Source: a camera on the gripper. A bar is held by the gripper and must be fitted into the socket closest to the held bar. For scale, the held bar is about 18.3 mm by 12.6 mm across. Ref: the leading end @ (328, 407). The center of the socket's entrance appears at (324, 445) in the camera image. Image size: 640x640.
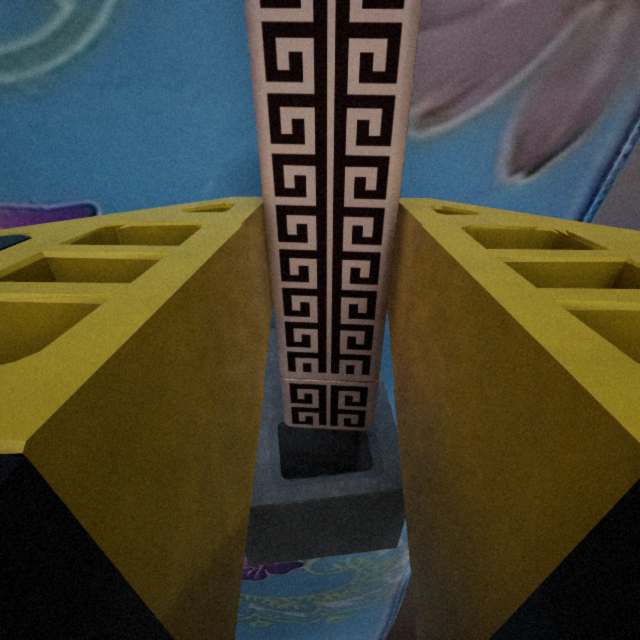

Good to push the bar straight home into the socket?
Not yet. Turn the bar 11° anticlockwise, as seen from its tail end. Move the bar 2 mm further from the camera. Then guide it straight in.
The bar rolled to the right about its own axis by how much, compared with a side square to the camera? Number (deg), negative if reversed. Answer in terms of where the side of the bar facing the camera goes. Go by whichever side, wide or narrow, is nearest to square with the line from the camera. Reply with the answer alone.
-3
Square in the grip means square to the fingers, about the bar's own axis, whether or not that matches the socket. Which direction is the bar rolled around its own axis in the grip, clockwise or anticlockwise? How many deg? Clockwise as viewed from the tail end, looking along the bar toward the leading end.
3° clockwise
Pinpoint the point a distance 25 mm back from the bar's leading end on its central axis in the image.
(329, 322)
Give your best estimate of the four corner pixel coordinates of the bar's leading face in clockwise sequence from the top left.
(290, 383), (370, 386), (370, 434), (283, 430)
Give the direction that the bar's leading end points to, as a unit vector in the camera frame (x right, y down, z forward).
[0.01, 0.73, 0.68]
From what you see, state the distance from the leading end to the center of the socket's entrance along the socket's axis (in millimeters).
18
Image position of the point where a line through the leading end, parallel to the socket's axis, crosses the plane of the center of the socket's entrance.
(327, 453)
